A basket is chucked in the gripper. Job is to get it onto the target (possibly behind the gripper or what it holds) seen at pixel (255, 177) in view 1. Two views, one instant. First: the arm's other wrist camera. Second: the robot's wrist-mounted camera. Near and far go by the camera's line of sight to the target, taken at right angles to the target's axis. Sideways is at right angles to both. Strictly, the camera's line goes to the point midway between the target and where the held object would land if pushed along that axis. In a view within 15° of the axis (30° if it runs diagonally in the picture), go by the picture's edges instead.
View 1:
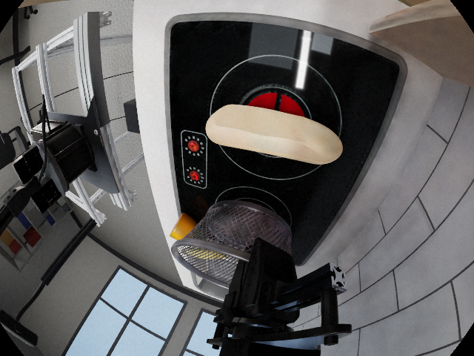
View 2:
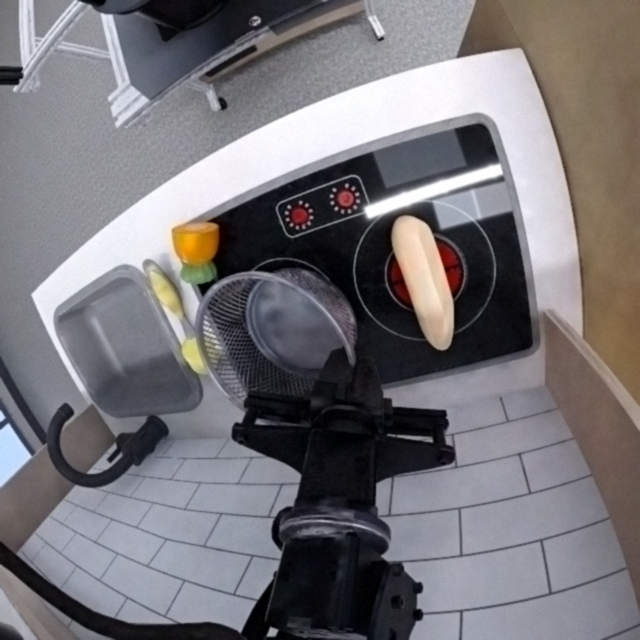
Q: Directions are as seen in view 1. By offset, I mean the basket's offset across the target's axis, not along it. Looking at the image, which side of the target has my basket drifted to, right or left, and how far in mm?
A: Right, 10 mm

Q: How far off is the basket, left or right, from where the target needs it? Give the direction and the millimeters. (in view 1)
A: 10 mm right

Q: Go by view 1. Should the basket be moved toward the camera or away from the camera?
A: toward the camera

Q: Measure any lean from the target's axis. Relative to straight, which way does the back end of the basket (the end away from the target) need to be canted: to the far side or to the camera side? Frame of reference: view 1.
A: Camera side

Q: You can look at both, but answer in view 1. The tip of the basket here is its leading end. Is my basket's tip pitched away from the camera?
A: No.

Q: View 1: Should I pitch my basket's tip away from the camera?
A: Yes.
